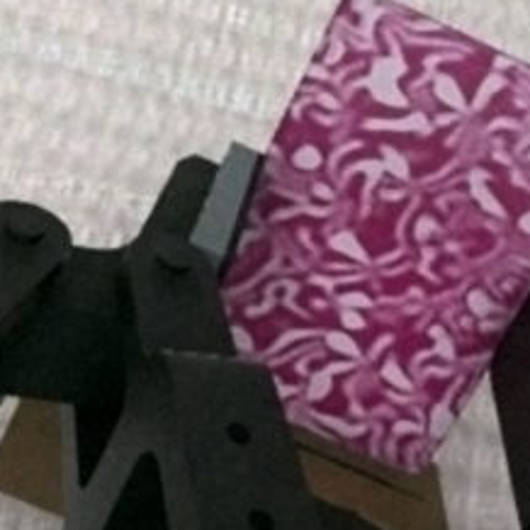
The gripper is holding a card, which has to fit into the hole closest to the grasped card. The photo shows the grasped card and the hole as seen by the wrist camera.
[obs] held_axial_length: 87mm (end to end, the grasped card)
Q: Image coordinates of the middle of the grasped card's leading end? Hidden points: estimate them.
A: [289, 423]
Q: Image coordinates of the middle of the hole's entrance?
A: [261, 428]
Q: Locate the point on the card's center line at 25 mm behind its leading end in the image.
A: [344, 326]
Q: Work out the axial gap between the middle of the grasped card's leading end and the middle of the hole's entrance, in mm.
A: 2.5
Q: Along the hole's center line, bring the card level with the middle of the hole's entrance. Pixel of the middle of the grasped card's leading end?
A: [284, 434]
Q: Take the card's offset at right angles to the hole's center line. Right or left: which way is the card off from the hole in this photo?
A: It's off to the right.
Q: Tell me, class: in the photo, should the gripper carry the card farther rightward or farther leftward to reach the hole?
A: It should carry it farther leftward.
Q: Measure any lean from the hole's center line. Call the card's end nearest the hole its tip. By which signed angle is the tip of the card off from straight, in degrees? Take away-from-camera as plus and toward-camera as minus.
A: +5°
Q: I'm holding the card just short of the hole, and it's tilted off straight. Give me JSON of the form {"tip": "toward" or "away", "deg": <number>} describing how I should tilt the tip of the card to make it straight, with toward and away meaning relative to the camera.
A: {"tip": "toward", "deg": 5}
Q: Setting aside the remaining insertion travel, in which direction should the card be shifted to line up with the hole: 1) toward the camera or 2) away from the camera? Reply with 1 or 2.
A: 1
